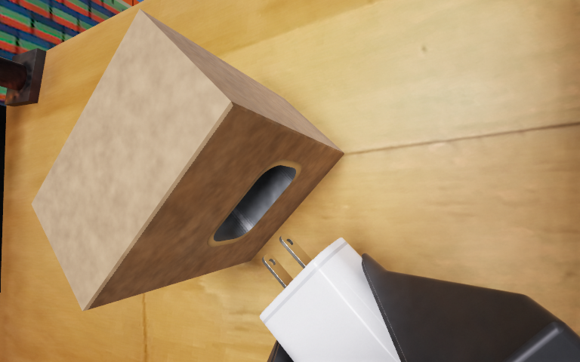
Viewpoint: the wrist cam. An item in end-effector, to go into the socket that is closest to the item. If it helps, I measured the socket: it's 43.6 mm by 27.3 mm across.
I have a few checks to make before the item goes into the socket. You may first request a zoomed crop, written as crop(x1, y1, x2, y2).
crop(110, 12, 460, 362)
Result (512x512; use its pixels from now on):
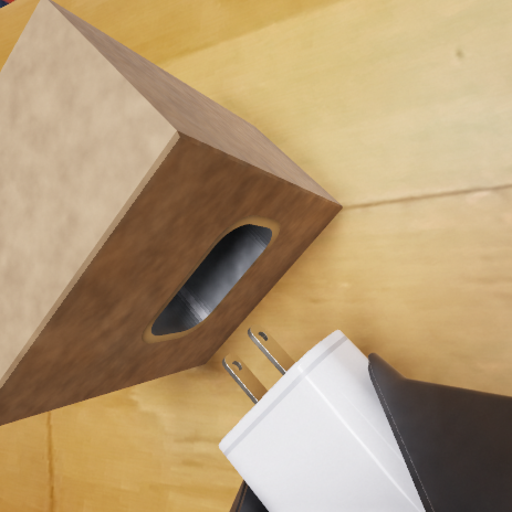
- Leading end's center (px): (238, 341)
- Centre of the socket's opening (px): (213, 282)
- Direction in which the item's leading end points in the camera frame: [-0.66, -0.69, 0.30]
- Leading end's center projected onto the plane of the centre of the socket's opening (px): (199, 293)
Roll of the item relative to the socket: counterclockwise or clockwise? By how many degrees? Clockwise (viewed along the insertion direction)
8.6° counterclockwise
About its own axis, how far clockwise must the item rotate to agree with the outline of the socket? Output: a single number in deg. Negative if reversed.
+8.6
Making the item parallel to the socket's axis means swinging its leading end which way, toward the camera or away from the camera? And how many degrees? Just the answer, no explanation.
4.3° away
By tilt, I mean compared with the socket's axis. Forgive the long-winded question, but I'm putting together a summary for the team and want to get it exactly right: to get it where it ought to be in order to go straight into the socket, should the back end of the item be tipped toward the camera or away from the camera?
Toward
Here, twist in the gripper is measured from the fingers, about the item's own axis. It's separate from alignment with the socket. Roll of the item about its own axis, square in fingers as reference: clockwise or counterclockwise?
Counterclockwise
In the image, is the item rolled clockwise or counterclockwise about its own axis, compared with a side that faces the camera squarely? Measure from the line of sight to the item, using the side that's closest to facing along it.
Counterclockwise
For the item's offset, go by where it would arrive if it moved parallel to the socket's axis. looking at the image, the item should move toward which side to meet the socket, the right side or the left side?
the right side
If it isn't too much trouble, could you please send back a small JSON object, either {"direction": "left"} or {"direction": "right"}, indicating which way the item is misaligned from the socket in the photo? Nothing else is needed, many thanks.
{"direction": "left"}
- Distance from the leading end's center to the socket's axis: 5.3 mm
